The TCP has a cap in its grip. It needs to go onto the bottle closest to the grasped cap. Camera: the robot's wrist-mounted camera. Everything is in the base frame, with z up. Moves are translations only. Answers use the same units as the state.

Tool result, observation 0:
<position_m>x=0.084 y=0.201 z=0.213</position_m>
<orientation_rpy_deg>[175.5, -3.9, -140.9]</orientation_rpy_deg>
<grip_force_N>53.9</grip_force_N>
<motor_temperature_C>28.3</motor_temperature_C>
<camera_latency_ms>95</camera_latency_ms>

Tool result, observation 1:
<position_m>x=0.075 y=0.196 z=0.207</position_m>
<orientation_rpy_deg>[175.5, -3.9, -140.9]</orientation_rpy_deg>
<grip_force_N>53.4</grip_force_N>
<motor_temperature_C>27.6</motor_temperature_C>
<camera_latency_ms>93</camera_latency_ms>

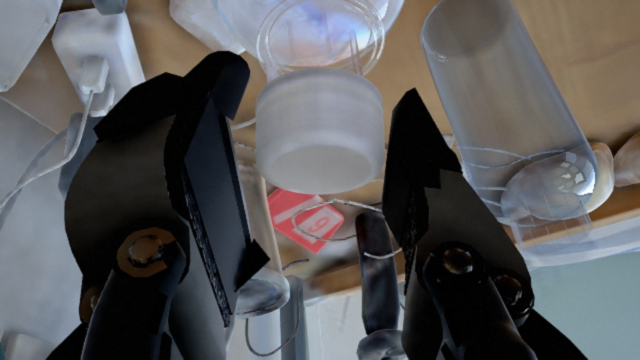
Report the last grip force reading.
53.4 N
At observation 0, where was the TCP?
x=0.084 y=0.201 z=0.213
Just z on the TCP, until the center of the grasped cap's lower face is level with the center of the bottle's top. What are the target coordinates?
x=0.075 y=0.196 z=0.201
